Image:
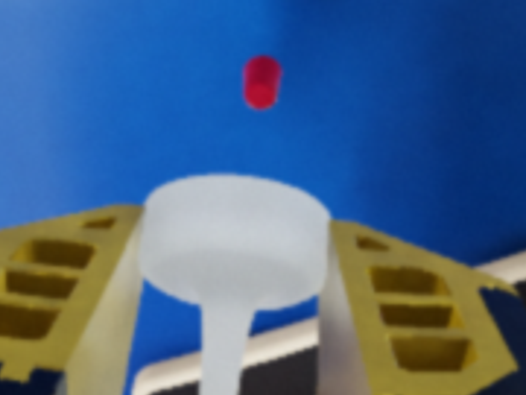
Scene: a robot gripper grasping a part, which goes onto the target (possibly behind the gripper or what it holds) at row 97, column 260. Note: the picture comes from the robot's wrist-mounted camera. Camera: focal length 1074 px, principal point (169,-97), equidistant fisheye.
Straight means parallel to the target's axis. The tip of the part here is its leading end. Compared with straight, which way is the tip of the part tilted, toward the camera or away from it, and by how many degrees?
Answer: Toward the camera, 26°
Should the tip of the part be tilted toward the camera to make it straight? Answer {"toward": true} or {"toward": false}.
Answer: {"toward": false}
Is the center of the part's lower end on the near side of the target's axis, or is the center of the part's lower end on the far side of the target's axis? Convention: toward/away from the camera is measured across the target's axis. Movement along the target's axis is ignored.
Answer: Near side
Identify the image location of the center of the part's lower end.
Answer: (237,218)
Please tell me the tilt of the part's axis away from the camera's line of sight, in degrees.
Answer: 65°
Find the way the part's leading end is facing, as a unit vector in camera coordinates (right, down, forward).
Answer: [0.12, -0.74, 0.66]
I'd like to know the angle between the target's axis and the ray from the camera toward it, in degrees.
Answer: 32°
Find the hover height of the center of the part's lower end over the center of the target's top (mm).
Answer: 46.7 mm
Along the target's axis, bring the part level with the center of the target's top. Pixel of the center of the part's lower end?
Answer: (252,79)
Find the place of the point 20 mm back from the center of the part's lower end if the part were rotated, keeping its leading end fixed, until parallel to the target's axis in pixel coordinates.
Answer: (228,296)
